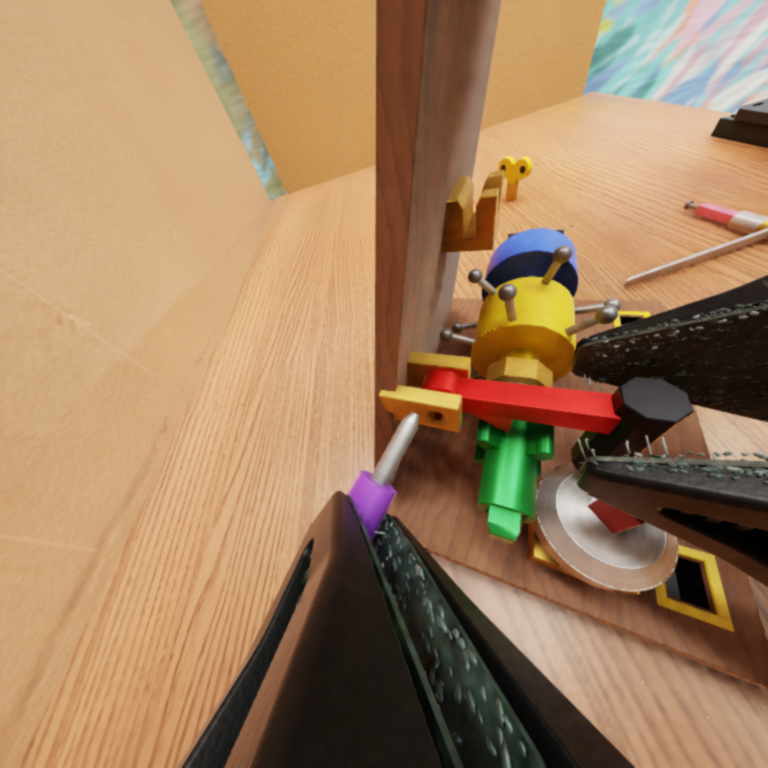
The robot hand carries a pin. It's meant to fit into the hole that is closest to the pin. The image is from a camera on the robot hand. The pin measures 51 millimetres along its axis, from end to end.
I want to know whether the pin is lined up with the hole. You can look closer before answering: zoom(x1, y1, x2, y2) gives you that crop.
zoom(330, 340, 490, 500)
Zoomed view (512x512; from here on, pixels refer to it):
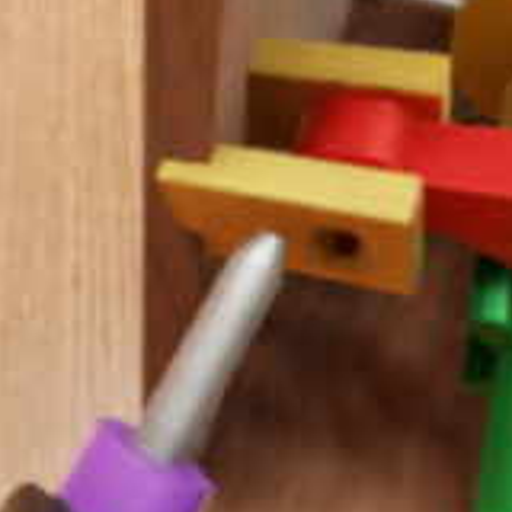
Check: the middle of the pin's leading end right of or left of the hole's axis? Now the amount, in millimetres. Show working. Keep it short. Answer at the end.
Leading end at [274, 235], hole at [338, 248]
Gap along the axis ≈ 2.7 mm
Pushed straight in, it lands at [281, 213]
Its miss has a component of 64.0 px left
Scale that way ≈ 9.45 px/mm
Offset = 64.0 / 9.45 = 6.8 mm
Answer: Left, 6.8 mm
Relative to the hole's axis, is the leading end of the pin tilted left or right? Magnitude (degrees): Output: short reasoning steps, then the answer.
Leading end at [274, 235]
20 mm back along its center line: [180, 407]
If it were straight, that would be at [215, 419]
The difference has a component of 41.4 px left
At about 10.36 px/mm, that's 41.4 / 10.36 = 4.0 mm
Its tail end leans asin(4.0 / 20) = 12° that way, so its leading end points right
Answer: Right, 12°
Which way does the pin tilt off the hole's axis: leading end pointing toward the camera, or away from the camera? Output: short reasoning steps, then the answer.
If it were straight, the pin would be seen about 63° from end-on
It's seen about 85° from end-on
Its tail end leans 85 - 63 = 22° away from the camera, so its leading end points toward the camera
Answer: Toward
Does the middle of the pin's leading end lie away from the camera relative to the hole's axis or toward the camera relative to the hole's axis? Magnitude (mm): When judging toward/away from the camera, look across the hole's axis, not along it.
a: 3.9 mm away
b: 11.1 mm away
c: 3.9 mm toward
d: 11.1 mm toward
c
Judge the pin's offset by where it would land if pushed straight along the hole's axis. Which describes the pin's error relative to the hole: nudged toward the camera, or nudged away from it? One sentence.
It's nudged toward the camera.
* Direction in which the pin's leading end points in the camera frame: [0.49, -0.86, 0.13]
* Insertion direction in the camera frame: [0.34, -0.79, 0.51]
